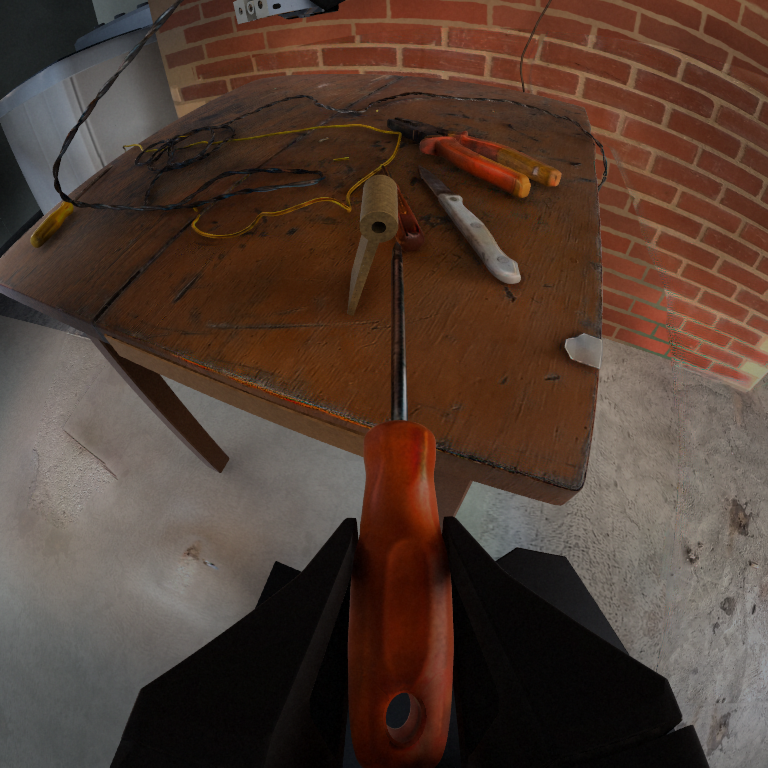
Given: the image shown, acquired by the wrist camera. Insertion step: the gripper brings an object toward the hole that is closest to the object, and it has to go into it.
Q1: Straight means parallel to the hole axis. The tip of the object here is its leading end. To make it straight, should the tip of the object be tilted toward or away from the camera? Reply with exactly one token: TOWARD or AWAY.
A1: TOWARD

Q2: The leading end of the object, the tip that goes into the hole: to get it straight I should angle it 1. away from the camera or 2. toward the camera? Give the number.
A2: 2

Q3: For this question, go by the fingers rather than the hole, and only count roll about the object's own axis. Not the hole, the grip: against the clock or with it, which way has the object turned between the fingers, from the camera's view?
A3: with

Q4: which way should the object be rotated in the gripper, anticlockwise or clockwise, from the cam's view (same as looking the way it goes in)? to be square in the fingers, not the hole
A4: anticlockwise

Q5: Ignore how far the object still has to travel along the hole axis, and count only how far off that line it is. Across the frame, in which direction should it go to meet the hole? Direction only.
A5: left

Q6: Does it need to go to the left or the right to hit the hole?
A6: left

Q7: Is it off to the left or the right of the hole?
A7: right

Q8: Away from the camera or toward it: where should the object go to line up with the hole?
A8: Toward it

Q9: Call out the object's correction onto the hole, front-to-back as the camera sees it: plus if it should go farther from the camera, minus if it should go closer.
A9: -6.4 mm
